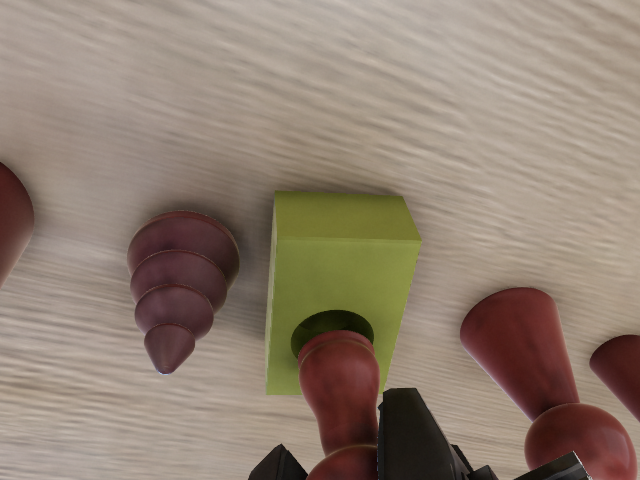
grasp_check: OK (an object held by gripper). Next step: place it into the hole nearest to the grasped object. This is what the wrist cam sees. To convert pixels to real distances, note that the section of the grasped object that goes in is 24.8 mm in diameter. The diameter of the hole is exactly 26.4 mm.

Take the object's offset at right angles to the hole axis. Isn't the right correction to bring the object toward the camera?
Yes

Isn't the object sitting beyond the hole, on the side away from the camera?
Yes

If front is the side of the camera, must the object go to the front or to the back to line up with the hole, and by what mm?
To the front, 4.6 mm.
